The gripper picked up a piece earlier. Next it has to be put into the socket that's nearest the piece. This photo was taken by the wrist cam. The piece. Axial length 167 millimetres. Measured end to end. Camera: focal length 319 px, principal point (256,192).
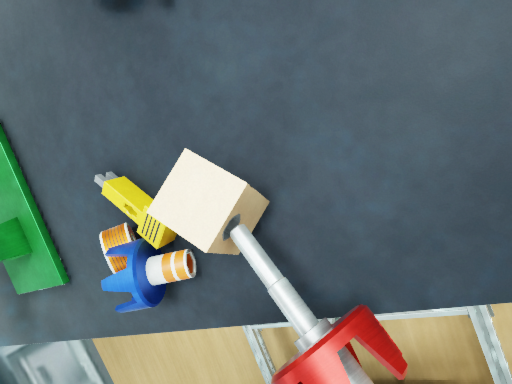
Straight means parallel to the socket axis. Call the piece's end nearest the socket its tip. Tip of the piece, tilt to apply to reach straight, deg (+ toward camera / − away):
3.1°

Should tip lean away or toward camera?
toward

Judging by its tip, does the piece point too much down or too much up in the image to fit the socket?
up

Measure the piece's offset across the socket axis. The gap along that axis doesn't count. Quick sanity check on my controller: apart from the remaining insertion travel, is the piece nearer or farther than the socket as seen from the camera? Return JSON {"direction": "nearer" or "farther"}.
{"direction": "nearer"}

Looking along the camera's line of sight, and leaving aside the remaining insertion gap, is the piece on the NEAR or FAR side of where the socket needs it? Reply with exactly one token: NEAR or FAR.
NEAR
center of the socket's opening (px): (231,227)
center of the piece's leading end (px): (236,229)
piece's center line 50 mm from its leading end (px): (291,303)
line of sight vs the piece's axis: 69.7°
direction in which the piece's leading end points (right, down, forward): [-0.58, -0.71, 0.40]
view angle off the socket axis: 70.5°
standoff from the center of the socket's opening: 4.4 mm
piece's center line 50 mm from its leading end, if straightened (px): (313,277)
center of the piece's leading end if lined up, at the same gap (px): (237,231)
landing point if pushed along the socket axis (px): (230,225)
